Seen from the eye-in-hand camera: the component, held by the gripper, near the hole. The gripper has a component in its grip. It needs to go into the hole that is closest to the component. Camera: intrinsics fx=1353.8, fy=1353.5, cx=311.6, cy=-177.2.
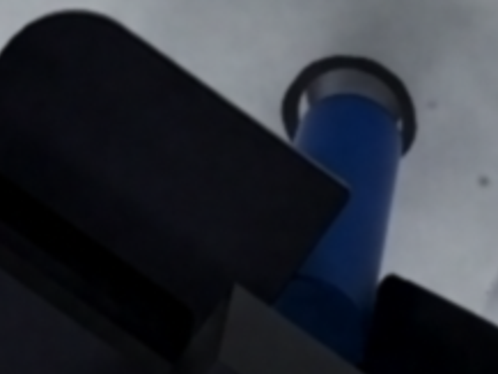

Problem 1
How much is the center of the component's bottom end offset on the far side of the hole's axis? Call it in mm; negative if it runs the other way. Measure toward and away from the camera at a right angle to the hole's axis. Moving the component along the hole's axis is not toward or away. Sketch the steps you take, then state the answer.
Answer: Leading end at (349, 140), hole at (349, 116)
Gap along the axis ≈ 12.6 mm
Pushed straight in, it lands at (360, 102)
Its miss has a component of 16.3 px toward the camera
Scale that way ≈ 5.5 px/mm
Offset = 16.3 / 5.5 = 3.0 mm
Answer: -3.0

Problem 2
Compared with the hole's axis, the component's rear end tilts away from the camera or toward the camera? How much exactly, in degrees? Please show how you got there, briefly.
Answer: If it were straight, the component would be seen about 29° from end-on
It's seen about 29° from end-on
Its rear end leans 29 - 29 = 0°
Answer: 0 degrees

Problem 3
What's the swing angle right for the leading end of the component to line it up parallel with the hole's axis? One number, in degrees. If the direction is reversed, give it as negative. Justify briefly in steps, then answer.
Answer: Leading end at (349, 140)
30 mm back along its center line: (322, 247)
If it were straight, that would be at (319, 249)
The difference has a component of 1.9 px right
At about 7.56 px/mm, that's 1.9 / 7.56 = 0.3 mm
Its rear end leans asin(0.3 / 30) = 1° that way, so its leading end points left
Answer: 1

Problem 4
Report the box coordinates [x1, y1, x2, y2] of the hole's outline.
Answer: [298, 69, 402, 163]

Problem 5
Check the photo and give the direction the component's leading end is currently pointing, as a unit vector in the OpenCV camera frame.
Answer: [0.15, -0.25, 0.96]

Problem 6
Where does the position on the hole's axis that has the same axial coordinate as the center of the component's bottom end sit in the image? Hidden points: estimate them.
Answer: (338, 154)
